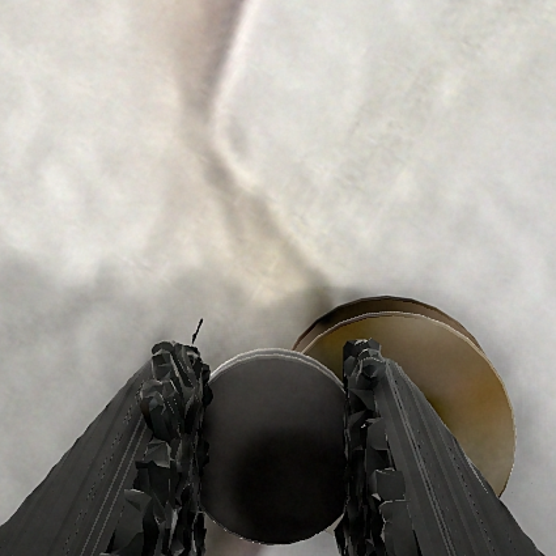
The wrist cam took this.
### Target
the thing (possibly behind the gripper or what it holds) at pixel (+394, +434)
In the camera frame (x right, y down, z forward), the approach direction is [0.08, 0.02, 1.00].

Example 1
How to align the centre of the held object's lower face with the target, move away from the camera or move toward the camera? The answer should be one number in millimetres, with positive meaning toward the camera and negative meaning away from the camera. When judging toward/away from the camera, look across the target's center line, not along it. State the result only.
-1.3
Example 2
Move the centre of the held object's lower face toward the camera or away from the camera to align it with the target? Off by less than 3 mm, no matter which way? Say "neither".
neither
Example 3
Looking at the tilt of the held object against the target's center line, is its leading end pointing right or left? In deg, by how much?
1° left
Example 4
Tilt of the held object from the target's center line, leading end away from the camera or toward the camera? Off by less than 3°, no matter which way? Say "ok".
away
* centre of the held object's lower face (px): (273, 438)
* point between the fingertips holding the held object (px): (273, 402)
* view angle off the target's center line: 19°
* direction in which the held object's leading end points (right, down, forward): [0.06, 0.11, 0.99]
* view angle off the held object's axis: 14°
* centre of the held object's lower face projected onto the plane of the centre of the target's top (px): (274, 427)
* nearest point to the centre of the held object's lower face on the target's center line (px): (396, 445)
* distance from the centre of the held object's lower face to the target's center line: 11.7 mm
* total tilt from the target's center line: 5°
